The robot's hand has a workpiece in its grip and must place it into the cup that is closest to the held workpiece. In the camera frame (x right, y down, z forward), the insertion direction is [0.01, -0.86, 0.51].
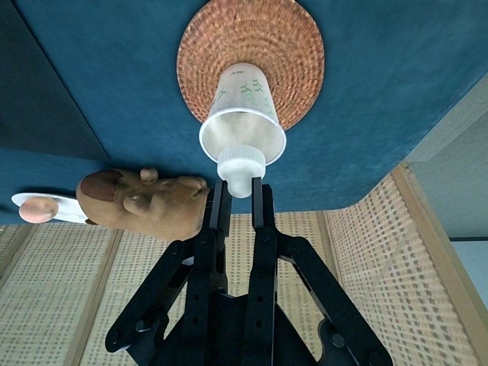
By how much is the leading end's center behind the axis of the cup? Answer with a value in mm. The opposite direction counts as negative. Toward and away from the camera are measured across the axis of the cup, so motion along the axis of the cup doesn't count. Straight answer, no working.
3
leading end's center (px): (241, 160)
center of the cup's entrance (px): (243, 145)
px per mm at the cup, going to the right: 1.2
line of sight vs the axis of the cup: 47°
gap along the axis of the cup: 14 mm
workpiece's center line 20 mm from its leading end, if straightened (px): (241, 181)
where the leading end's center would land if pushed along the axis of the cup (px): (241, 147)
